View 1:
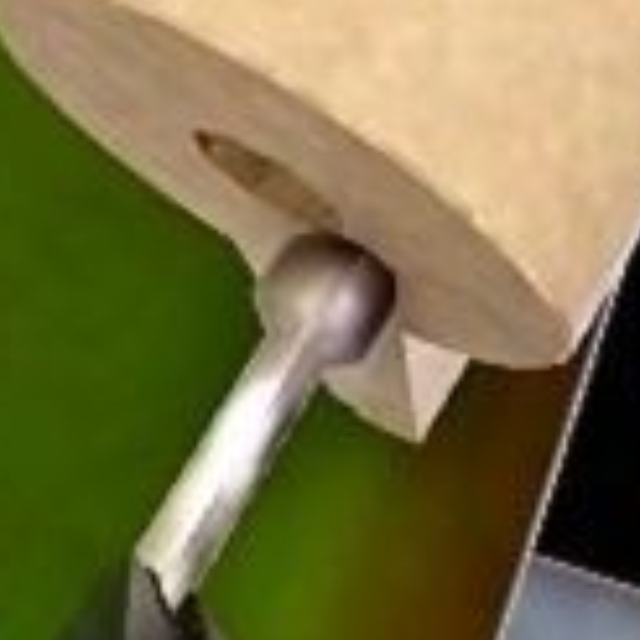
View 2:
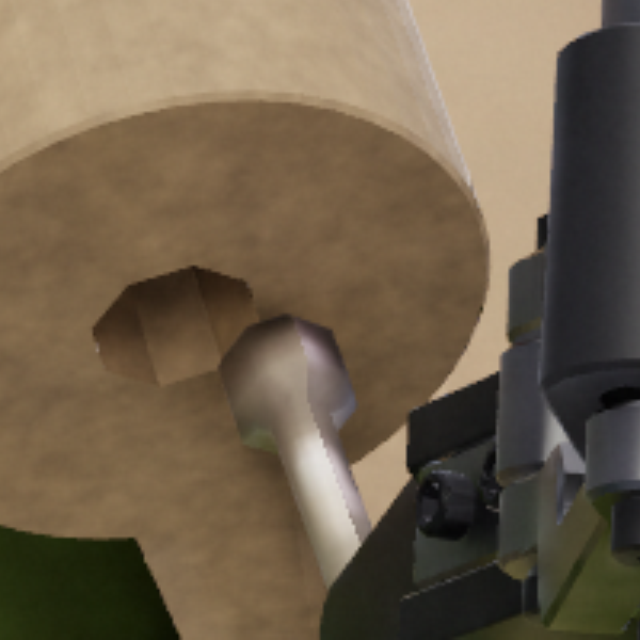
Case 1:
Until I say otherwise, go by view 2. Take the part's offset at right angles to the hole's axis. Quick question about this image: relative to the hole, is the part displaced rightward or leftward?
It's displaced rightward.
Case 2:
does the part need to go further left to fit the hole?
yes
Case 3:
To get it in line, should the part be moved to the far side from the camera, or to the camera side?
To the camera side, 6.2 mm.
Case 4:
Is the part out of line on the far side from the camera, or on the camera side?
On the far side from the camera, 6.2 mm.
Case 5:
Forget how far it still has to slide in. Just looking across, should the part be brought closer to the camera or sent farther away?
closer
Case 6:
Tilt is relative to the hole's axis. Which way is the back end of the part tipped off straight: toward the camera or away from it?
The back end is tipped toward the camera.
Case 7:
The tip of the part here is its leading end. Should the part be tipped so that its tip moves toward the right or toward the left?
Its tip should move toward the right.
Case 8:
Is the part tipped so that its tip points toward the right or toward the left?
Its tip points toward the left.
